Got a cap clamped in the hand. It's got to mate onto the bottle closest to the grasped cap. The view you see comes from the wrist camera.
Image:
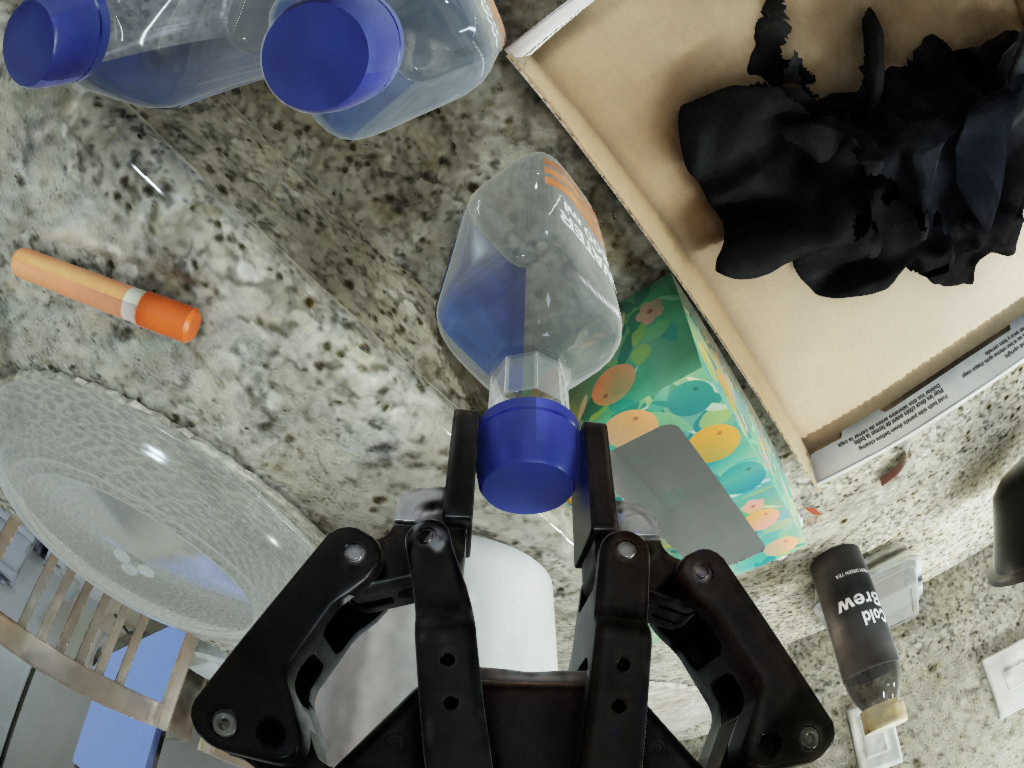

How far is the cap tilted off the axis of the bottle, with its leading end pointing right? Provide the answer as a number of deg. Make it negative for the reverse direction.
-1
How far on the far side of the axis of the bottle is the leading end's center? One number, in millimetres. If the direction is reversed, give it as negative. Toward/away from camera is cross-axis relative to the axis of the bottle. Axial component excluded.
-0.1
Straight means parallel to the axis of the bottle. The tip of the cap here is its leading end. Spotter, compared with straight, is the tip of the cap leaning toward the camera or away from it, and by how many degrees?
Toward the camera, 3°
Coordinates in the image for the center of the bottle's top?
[529, 416]
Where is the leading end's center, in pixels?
[527, 431]
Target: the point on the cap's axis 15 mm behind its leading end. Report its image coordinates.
[527, 471]
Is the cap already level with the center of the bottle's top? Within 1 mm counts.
No
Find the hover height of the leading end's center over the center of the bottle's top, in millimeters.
6.9
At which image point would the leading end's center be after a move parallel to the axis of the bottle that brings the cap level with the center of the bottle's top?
[527, 416]
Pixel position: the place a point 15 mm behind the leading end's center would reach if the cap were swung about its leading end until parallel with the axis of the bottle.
[527, 469]
